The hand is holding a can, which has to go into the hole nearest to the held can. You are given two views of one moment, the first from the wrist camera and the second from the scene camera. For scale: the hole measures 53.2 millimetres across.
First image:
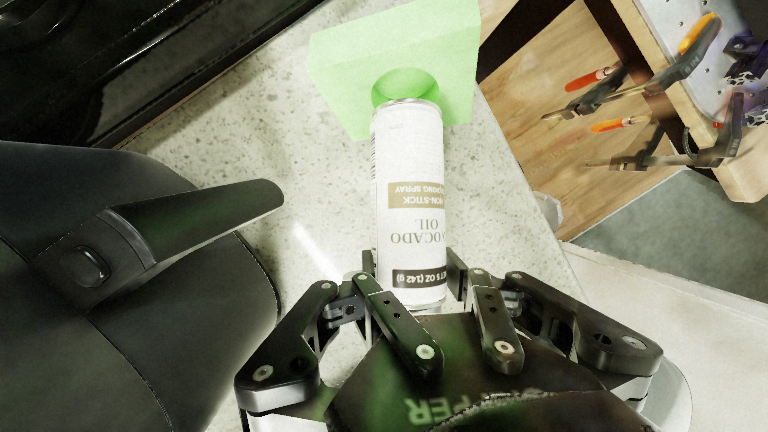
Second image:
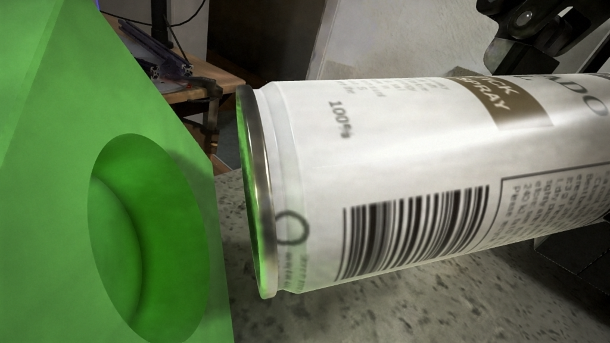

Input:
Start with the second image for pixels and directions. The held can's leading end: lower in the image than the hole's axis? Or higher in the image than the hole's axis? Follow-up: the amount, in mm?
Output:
Higher, 4.1 mm
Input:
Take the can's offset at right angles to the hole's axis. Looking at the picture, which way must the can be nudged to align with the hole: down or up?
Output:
Down
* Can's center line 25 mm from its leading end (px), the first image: (406, 150)
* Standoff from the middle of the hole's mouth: 23.4 mm
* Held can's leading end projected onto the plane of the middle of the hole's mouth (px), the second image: (155, 218)
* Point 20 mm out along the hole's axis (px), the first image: (405, 119)
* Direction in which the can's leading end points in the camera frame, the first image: [-0.02, -1.00, 0.04]
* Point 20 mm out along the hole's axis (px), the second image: (242, 208)
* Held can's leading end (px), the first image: (405, 117)
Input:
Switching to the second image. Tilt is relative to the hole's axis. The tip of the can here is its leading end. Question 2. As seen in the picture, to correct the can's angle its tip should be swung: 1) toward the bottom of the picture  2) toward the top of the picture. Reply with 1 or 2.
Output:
1
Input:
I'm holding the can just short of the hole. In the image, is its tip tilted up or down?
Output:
Up
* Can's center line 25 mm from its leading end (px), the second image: (338, 179)
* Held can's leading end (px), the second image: (246, 190)
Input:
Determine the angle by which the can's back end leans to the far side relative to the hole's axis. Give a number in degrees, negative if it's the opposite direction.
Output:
12
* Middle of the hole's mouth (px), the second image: (168, 231)
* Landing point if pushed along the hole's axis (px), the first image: (404, 91)
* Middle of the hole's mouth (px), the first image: (404, 98)
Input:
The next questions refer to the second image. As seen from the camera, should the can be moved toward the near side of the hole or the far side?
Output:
far
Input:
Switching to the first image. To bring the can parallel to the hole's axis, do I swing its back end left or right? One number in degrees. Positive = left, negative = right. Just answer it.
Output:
0
